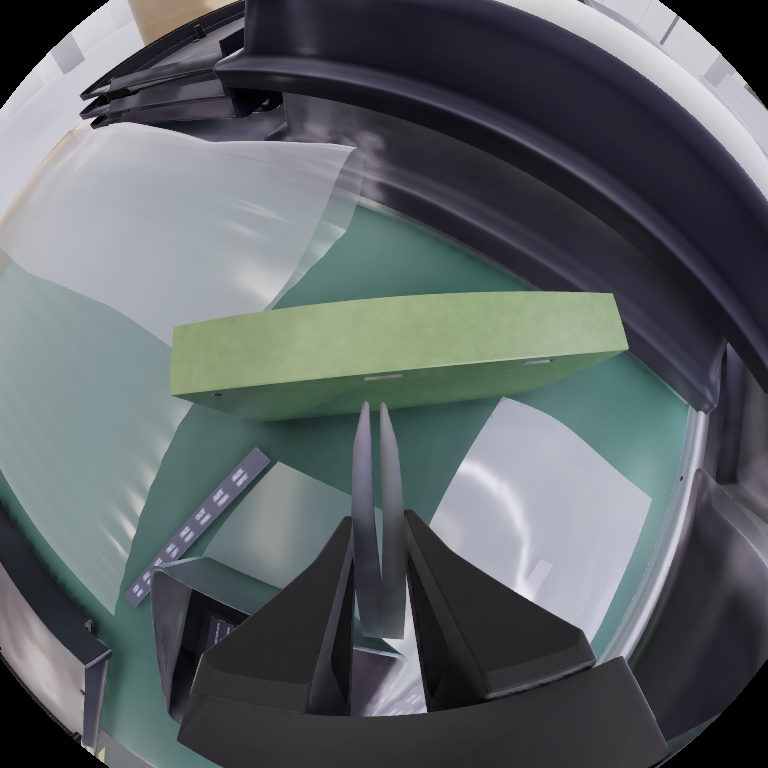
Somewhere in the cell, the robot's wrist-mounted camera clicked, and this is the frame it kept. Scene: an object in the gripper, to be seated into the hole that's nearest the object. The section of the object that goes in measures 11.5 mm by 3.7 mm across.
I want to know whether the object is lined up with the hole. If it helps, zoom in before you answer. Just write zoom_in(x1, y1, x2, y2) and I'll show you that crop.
zoom_in(270, 350, 510, 590)
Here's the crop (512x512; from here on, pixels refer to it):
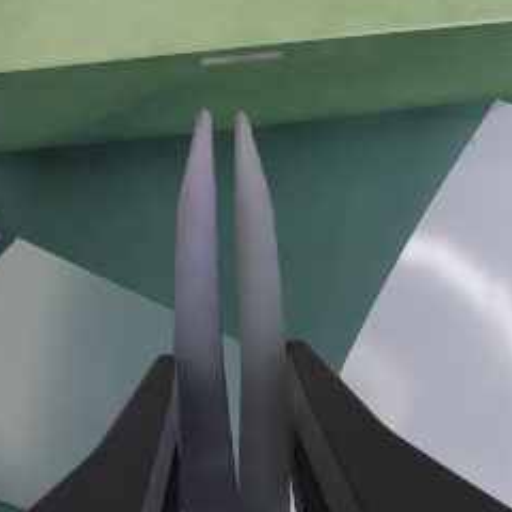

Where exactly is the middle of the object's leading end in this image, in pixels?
(221, 107)

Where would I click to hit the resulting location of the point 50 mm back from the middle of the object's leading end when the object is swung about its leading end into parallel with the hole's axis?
(260, 440)

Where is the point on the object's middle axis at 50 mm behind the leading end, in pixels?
(232, 405)

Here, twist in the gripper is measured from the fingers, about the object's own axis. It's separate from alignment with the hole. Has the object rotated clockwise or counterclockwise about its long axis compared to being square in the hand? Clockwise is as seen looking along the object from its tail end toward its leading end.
Counterclockwise

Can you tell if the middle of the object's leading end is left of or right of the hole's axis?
Left

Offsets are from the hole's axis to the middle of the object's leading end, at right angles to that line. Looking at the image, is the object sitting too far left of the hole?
Yes

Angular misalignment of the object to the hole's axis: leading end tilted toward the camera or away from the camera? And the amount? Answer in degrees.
Toward, 16 degrees

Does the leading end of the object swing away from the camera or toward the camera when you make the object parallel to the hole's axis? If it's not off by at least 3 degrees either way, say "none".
Away

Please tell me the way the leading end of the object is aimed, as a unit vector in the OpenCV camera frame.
[-0.03, -1.00, -0.08]

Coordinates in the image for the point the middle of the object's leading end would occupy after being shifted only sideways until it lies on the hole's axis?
(248, 105)

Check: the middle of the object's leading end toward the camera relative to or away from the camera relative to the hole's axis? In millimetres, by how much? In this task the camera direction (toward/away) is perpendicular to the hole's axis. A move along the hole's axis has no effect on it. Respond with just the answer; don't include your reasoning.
Toward, 0.2 mm

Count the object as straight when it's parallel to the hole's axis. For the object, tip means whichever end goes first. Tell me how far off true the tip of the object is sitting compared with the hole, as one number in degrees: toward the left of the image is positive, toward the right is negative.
-5°

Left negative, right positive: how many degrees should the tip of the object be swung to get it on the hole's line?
-5°

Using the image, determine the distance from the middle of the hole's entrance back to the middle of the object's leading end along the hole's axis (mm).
7.1 mm

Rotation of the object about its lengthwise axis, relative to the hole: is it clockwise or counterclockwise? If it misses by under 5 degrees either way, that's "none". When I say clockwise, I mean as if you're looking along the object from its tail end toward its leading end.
Counterclockwise

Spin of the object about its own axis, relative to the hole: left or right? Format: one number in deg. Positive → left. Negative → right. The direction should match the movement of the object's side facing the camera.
8

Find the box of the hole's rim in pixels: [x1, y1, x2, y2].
[201, 50, 284, 65]

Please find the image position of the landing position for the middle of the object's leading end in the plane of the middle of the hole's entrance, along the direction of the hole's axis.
(216, 60)

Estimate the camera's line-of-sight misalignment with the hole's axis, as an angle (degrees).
78 degrees

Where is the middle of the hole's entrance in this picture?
(242, 58)
